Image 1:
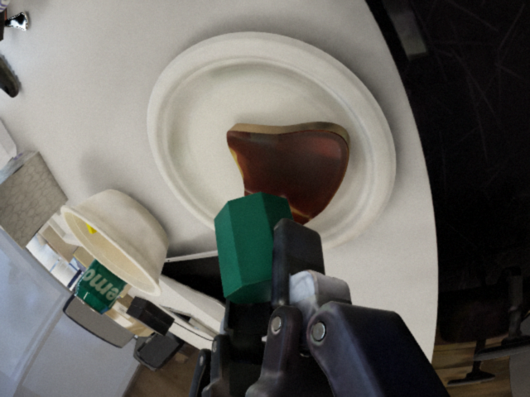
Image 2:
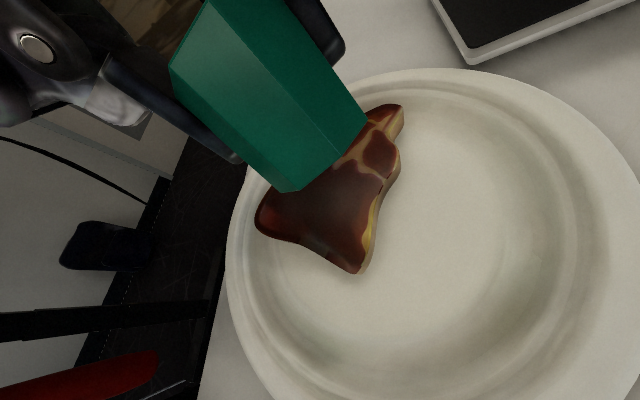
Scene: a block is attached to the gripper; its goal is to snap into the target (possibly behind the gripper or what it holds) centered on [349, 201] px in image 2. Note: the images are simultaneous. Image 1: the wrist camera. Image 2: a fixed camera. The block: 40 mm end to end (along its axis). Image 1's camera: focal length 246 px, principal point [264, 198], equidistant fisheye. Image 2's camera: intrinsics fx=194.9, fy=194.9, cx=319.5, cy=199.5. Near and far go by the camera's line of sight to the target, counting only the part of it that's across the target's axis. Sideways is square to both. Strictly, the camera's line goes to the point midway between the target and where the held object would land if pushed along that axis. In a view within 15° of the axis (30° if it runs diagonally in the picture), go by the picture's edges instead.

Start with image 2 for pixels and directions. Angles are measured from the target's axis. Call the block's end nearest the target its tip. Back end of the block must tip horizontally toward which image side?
Right
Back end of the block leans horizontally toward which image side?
Left
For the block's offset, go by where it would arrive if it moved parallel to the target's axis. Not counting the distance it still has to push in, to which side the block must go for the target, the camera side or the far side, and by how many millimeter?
To the camera side, 9.8 mm.
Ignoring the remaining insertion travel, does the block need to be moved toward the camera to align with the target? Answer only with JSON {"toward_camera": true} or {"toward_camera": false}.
{"toward_camera": true}
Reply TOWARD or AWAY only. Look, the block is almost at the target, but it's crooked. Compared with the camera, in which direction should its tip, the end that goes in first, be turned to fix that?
AWAY
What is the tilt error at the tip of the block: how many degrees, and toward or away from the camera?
32.2° toward the camera
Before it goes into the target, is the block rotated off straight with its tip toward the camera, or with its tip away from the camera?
It's rotated with its tip toward the camera.
